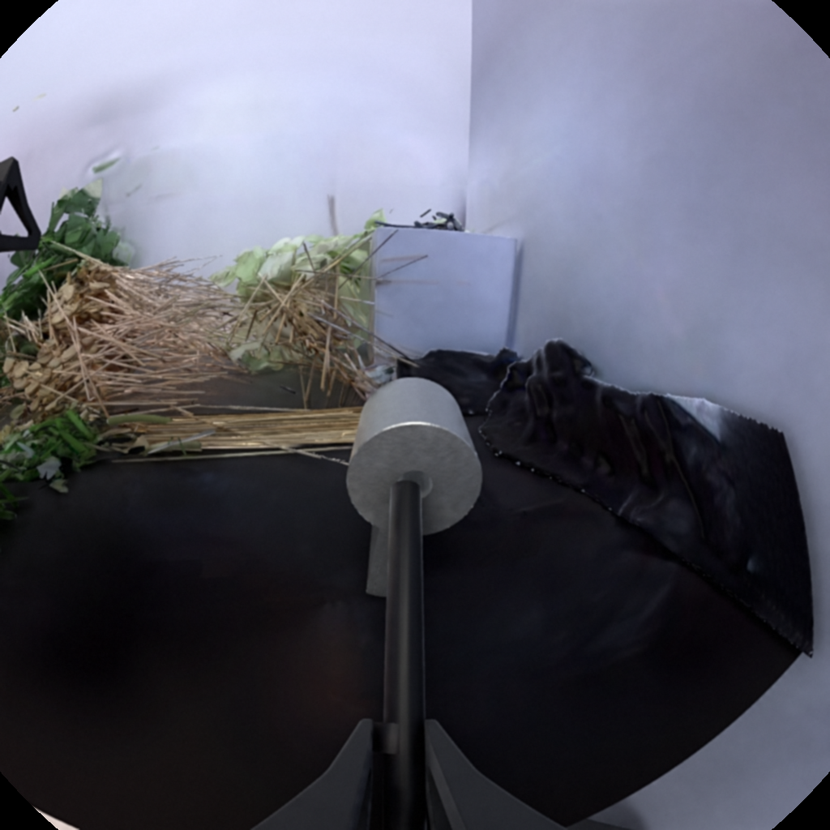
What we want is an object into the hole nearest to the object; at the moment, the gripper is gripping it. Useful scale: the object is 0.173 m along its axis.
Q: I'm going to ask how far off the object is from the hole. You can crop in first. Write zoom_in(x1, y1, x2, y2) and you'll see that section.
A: zoom_in(300, 440, 470, 610)
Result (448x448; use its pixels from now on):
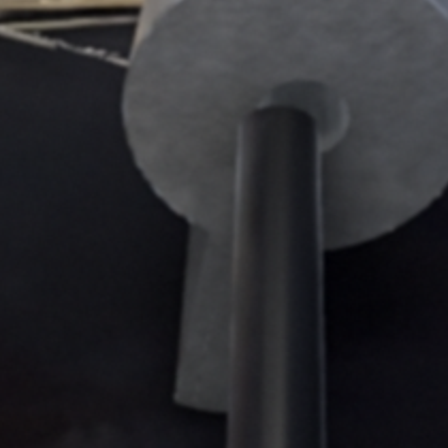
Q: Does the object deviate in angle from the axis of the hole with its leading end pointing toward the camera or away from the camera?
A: toward
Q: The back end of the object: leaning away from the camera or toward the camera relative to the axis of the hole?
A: away
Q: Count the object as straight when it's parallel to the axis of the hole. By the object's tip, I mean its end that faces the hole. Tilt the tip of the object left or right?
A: Left
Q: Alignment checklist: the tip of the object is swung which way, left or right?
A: right
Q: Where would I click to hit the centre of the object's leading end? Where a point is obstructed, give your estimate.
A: (278, 128)
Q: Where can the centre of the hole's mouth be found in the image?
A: (302, 118)
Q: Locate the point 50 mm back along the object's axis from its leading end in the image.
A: (274, 438)
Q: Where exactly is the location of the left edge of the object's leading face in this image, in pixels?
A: (239, 129)
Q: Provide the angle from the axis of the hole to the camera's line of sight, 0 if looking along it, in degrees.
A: 33.6°
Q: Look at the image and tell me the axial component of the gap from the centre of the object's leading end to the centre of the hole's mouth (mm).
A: 2 mm
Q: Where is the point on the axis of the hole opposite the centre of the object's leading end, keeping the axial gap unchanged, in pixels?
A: (303, 127)
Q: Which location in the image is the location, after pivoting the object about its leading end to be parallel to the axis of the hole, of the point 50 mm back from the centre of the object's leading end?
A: (286, 368)
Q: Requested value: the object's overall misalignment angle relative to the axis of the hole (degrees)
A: 20.2°
